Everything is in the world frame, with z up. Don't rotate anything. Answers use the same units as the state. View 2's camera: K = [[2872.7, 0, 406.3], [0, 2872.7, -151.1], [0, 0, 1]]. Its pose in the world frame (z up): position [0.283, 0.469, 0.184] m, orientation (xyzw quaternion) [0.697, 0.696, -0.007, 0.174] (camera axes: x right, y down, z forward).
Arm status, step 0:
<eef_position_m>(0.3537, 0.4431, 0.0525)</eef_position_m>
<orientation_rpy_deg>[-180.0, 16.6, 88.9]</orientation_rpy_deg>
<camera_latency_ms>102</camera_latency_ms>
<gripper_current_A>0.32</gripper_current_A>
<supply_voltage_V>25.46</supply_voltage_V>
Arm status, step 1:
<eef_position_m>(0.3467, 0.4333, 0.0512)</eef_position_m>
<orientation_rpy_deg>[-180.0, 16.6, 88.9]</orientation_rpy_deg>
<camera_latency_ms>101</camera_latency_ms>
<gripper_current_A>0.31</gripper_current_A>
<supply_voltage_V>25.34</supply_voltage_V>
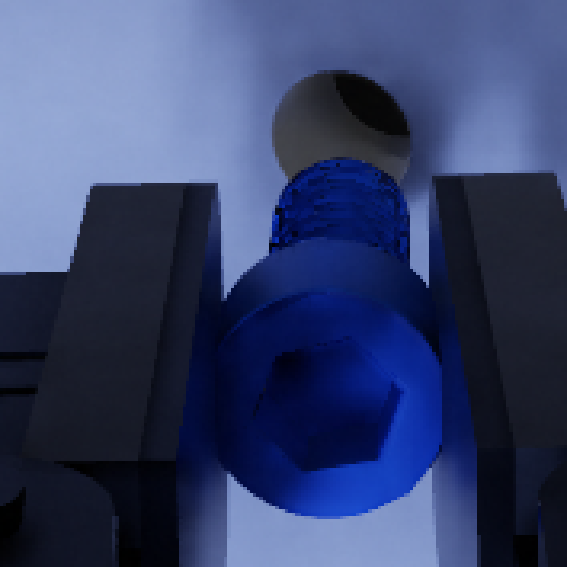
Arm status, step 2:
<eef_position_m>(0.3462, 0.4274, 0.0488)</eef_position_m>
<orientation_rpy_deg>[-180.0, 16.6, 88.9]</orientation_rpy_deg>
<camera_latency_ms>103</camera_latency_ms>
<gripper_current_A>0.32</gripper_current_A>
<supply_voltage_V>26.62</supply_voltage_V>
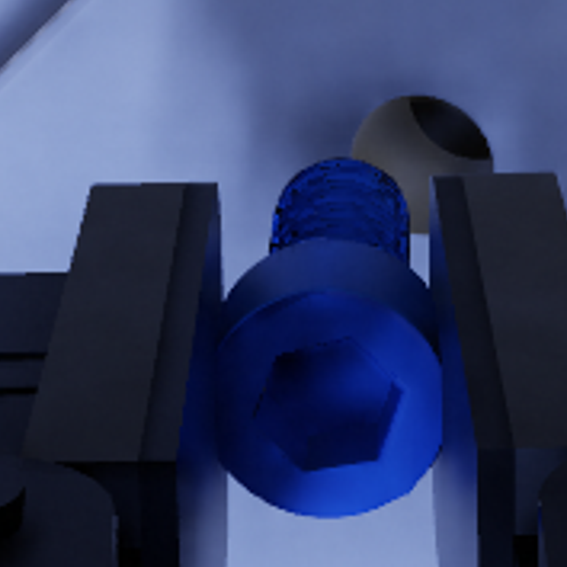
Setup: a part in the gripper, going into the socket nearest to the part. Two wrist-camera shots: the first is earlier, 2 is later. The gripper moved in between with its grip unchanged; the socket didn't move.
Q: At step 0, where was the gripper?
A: (0.3537, 0.4431, 0.0525)
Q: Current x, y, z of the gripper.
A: (0.3462, 0.4274, 0.0488)
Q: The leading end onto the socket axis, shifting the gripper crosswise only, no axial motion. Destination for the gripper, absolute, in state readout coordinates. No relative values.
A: (0.3438, 0.4316, 0.0488)
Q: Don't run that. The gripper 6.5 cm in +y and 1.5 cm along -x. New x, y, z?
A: (0.3312, 0.4924, 0.0488)
